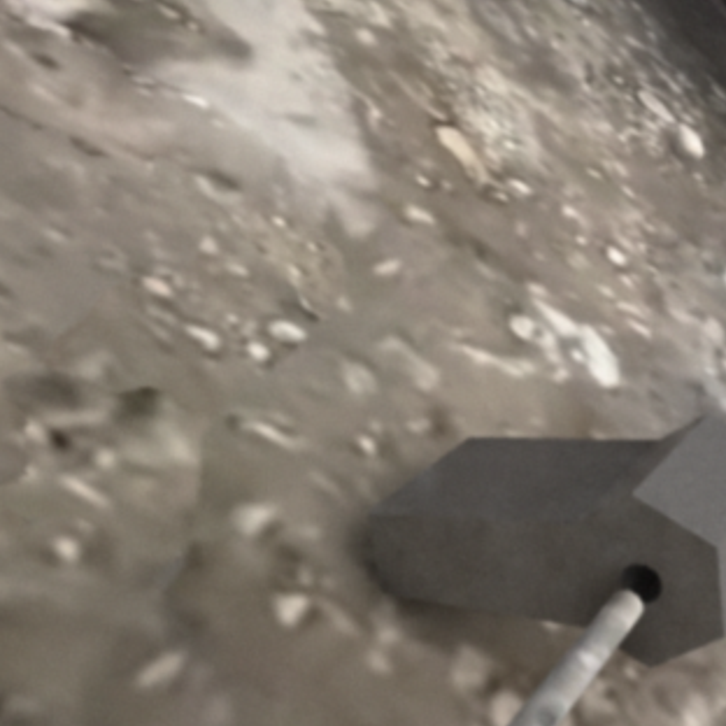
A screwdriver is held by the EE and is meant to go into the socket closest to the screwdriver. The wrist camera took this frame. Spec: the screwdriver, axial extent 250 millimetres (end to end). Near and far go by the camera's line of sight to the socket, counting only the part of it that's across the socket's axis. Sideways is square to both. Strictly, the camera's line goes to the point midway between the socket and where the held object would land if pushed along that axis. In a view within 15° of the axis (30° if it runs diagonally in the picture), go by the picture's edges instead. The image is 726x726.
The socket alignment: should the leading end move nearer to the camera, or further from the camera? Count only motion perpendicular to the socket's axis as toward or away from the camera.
nearer

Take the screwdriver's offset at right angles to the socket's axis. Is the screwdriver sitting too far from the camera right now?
Yes

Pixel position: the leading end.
(627,604)

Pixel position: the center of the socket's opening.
(640,583)

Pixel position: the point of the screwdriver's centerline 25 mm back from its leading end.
(586,655)

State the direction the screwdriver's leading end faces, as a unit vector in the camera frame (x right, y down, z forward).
[0.39, -0.33, 0.86]

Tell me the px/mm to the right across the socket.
4.1

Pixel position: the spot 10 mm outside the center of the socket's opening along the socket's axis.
(625,602)

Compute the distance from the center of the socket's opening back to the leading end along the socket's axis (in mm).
3

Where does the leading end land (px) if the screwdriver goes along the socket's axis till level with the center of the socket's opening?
(632,598)

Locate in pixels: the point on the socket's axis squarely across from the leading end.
(635,589)
